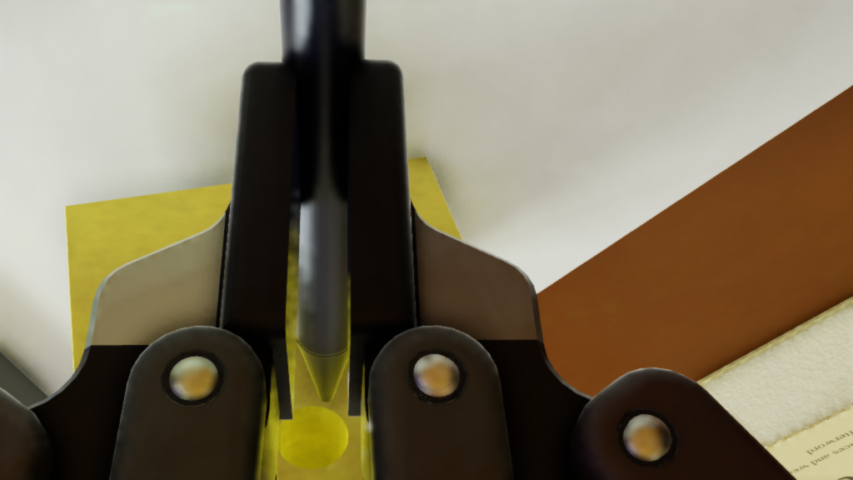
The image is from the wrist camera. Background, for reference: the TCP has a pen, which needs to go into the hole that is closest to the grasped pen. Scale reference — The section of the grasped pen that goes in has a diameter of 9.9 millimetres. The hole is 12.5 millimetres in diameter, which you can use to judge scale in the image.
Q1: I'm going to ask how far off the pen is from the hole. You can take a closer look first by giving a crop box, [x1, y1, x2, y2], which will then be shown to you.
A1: [140, 200, 420, 480]
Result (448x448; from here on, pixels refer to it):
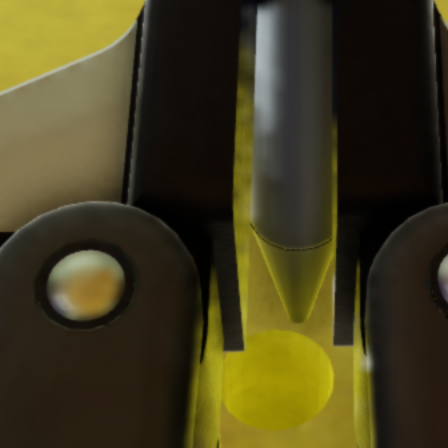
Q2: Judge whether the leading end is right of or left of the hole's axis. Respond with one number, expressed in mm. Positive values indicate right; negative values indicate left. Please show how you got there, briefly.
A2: Leading end at (298, 314), hole at (276, 378)
Gap along the axis ≈ 3.3 mm
Pushed straight in, it lands at (298, 330)
Its miss has a component of 22.4 px right
Scale that way ≈ 9.08 px/mm
Offset = 22.4 / 9.08 = 2.5 mm
Final answer: 2.5
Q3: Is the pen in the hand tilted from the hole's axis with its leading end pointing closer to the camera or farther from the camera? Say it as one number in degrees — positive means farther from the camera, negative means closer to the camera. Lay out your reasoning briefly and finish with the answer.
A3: Leading end at (298, 314)
30 mm back along its center line: (297, 141)
If it were straight, that would be at (300, 139)
The difference has a component of 2.3 px closer to the camera
At about 7.98 px/mm, that's 2.3 / 7.98 = 0.3 mm
Its rear end leans asin(0.3 / 30) = 1° that way, so its leading end points farther from the camera
Final answer: 1
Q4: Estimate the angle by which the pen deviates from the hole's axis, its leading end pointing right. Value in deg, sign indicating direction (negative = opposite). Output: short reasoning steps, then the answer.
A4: Leading end at (298, 314)
30 mm back along its center line: (297, 141)
If it were straight, that would be at (300, 139)
The difference has a component of 3.5 px left
At about 10.47 px/mm, that's 3.5 / 10.47 = 0.3 mm
Its rear end leans asin(0.3 / 30) = 1° that way, so its leading end points right
Final answer: 1
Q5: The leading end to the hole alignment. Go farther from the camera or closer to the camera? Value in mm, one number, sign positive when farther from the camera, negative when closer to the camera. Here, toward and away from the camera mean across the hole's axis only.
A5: -6.2
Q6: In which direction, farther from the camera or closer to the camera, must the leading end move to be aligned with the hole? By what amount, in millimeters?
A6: 6.2 mm closer
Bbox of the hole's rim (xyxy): [217, 330, 333, 430]
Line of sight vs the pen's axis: 33 degrees
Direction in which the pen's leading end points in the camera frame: [-0.07, 0.68, 0.73]
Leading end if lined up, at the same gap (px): (275, 362)
